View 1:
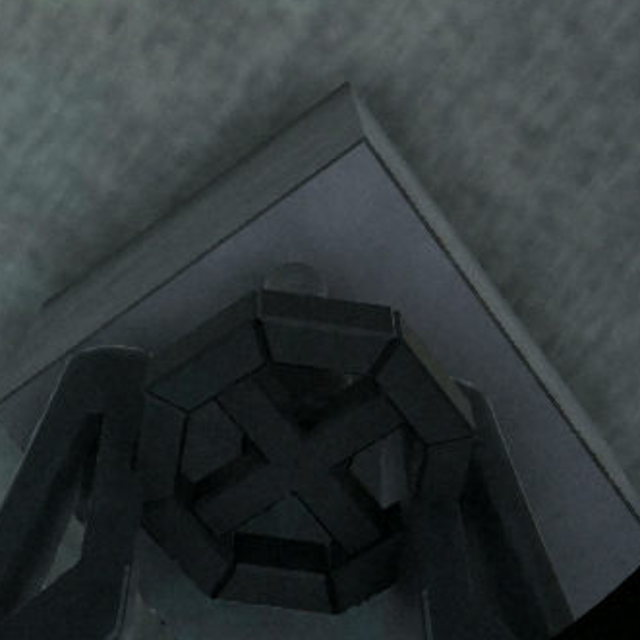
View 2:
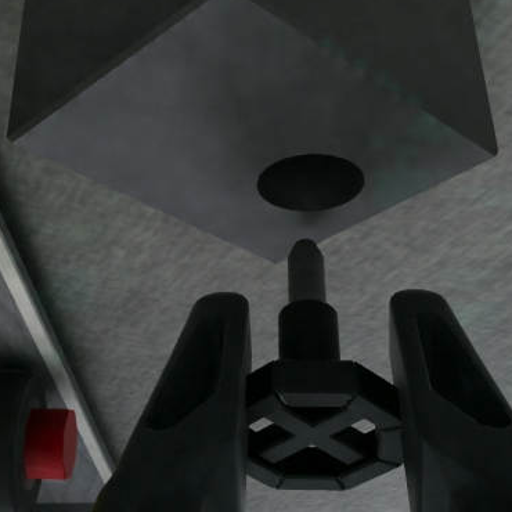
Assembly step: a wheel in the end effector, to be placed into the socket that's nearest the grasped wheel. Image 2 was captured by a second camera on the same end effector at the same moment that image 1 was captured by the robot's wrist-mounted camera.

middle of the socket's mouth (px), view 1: [268, 390]
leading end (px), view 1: [294, 276]
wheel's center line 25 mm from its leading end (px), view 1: [298, 450]
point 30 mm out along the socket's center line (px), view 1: [266, 539]
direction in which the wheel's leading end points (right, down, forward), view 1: [0.03, -0.47, 0.88]
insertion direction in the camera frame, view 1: [0.03, -0.28, 0.96]
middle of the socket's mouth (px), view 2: [310, 183]
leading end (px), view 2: [305, 244]
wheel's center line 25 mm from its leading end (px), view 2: [311, 421]
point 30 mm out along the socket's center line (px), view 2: [327, 430]
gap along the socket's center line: 2.7 mm
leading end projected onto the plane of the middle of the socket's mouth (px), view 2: [304, 225]
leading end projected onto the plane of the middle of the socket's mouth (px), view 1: [294, 267]

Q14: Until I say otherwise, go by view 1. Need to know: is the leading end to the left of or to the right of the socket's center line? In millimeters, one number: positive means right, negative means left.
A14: 2.0

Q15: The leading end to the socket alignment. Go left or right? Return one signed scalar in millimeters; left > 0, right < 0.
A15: 2.0

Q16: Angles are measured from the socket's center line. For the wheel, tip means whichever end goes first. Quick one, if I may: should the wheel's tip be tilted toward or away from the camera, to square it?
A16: Away

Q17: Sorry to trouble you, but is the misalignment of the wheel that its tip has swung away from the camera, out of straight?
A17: No

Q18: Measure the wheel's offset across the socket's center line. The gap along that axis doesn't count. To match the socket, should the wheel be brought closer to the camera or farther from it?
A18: Farther

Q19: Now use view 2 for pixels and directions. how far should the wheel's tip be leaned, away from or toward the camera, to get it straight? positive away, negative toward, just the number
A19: -11°

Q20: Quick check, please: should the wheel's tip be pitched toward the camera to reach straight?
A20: Yes
